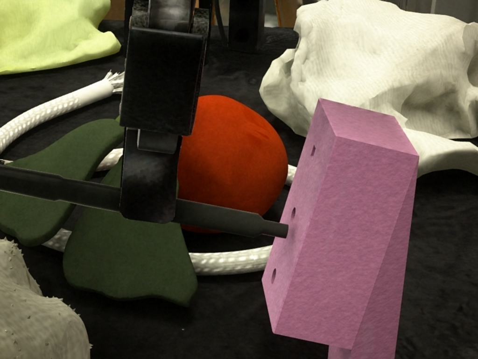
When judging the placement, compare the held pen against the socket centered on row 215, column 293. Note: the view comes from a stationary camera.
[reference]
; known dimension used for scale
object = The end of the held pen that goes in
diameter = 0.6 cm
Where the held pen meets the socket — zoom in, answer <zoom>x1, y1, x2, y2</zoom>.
<zoom>210, 180, 320, 290</zoom>
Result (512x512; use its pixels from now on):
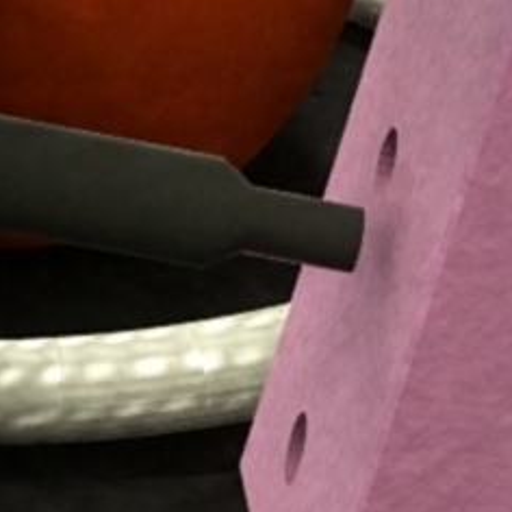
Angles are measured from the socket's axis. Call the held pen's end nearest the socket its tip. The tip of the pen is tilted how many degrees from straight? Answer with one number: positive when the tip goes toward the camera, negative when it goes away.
+3.5°
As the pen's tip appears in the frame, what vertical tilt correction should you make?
Tip tilted down
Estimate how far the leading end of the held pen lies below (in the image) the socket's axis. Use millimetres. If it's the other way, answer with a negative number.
7.1
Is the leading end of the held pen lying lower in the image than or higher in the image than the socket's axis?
lower
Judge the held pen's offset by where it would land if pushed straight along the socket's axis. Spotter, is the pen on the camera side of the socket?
Yes
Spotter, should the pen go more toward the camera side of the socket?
No
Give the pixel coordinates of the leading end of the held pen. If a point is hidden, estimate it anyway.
(357, 240)
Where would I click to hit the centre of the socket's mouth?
(385, 165)
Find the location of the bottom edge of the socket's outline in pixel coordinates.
(376, 203)
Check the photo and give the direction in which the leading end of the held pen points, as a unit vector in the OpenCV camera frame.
[0.98, 0.19, 0.11]
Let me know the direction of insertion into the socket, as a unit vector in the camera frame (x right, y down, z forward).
[0.96, 0.22, 0.17]
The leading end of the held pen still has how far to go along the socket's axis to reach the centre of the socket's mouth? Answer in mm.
2.7 mm
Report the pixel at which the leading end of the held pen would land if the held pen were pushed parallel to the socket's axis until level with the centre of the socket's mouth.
(385, 247)
